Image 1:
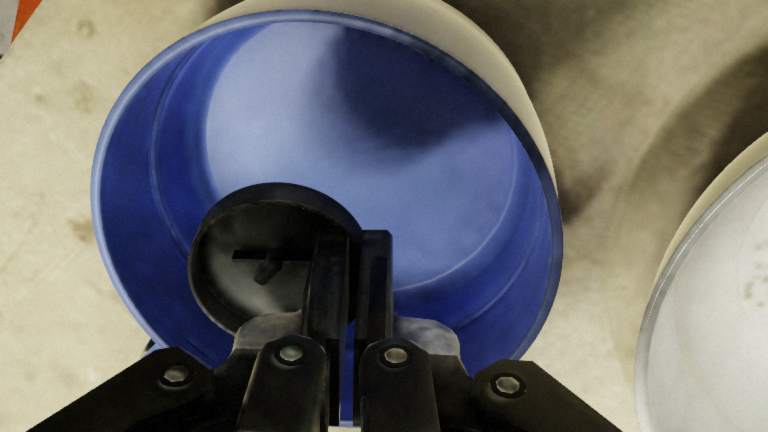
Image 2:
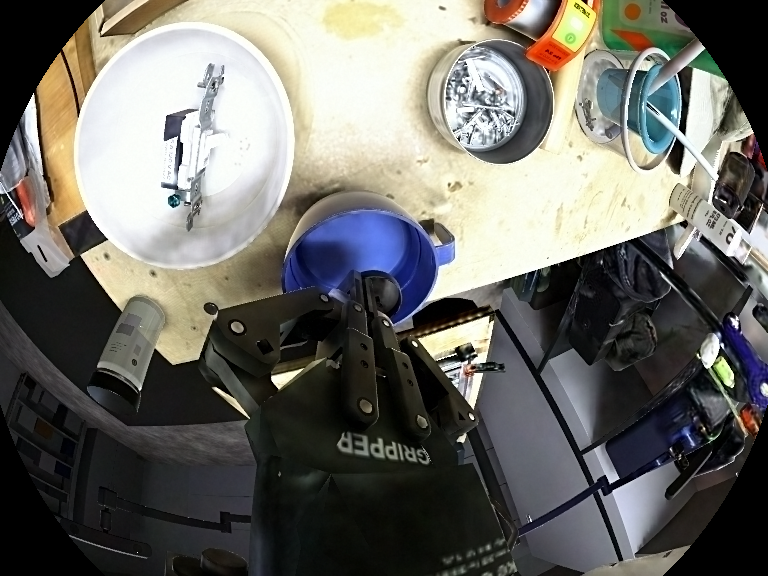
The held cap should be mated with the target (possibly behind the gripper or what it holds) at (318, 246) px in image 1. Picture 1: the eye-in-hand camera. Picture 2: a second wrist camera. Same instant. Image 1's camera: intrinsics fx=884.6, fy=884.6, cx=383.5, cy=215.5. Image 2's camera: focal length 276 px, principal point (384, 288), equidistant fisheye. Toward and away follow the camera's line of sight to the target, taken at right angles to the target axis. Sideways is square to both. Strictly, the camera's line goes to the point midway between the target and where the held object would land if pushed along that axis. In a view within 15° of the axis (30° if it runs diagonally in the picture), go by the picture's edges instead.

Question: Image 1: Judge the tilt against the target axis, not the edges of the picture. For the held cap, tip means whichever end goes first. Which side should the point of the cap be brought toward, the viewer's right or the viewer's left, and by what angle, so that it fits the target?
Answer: The viewer's right, 8.4°
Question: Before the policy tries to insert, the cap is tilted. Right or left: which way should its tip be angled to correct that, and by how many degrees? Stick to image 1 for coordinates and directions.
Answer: Right, 8.4 degrees
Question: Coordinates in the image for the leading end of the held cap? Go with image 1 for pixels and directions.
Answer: (282, 256)
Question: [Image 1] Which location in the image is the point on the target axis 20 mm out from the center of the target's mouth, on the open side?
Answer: (297, 297)
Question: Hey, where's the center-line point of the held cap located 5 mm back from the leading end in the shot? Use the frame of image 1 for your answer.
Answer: (280, 270)
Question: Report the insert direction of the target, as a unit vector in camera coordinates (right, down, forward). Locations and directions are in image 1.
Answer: [0.15, -0.49, 0.86]
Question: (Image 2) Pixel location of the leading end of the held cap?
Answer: (371, 294)
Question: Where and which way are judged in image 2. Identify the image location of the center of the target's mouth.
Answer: (362, 283)
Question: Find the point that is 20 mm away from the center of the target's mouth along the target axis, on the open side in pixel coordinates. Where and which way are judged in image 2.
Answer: (367, 304)
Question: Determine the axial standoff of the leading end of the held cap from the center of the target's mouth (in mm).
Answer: 6
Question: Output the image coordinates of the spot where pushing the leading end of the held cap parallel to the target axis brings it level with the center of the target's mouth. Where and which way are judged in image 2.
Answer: (370, 288)
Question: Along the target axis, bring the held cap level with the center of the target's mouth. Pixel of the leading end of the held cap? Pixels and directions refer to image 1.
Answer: (289, 241)
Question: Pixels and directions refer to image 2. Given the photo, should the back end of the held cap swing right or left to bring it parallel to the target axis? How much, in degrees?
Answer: 4.1 degrees right
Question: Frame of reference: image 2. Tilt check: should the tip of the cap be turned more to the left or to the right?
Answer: left
